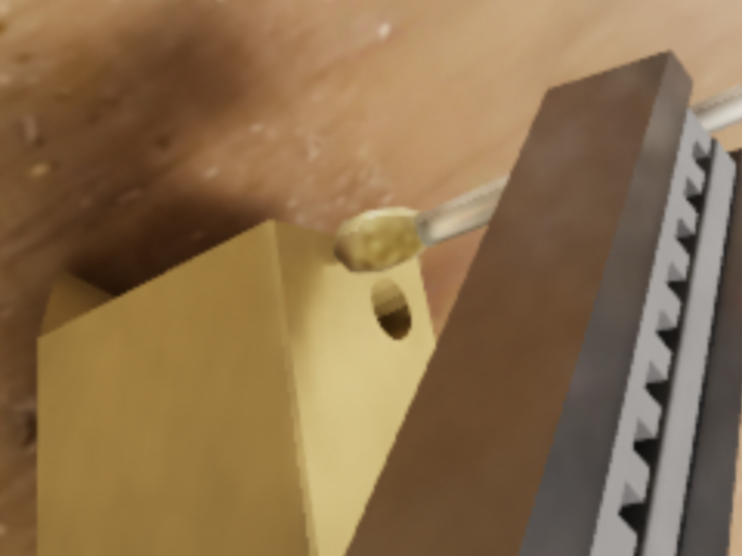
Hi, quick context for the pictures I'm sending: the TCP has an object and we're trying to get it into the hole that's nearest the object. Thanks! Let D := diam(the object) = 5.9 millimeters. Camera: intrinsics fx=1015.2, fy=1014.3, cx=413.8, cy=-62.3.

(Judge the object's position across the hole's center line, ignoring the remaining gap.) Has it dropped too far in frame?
No
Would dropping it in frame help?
Yes
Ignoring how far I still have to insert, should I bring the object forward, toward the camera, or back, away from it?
I should bring it back.
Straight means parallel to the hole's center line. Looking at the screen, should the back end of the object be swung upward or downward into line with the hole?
upward
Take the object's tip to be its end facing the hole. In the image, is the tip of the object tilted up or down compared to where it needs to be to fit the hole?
up
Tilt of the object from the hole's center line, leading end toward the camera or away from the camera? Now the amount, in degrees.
4 degrees away
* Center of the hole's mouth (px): [391, 308]
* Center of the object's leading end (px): [341, 253]
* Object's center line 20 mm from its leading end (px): [502, 188]
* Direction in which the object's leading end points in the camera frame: [-0.77, 0.44, 0.46]
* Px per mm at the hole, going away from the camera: 5.3
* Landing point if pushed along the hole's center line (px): [329, 259]
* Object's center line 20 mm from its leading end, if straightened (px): [504, 176]
